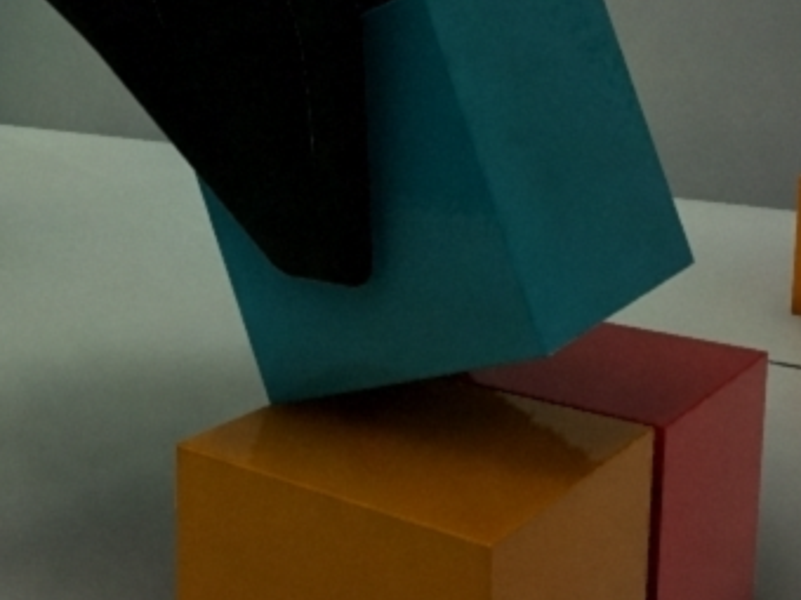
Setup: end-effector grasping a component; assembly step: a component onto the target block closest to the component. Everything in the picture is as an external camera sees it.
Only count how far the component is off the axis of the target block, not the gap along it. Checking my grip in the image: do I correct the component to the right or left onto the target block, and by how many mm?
Left, 7.4 mm

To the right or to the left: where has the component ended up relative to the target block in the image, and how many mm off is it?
To the right, 7.4 mm

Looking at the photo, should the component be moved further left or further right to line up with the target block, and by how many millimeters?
Further left, 7.4 mm

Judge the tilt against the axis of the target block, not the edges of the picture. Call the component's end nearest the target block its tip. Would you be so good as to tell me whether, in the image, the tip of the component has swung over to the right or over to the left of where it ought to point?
It has swung 20° over to the right.

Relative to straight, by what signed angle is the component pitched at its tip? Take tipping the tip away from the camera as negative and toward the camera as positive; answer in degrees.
+7°

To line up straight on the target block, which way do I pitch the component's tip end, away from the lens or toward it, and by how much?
Away from the lens, 7°

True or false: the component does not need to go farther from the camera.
True
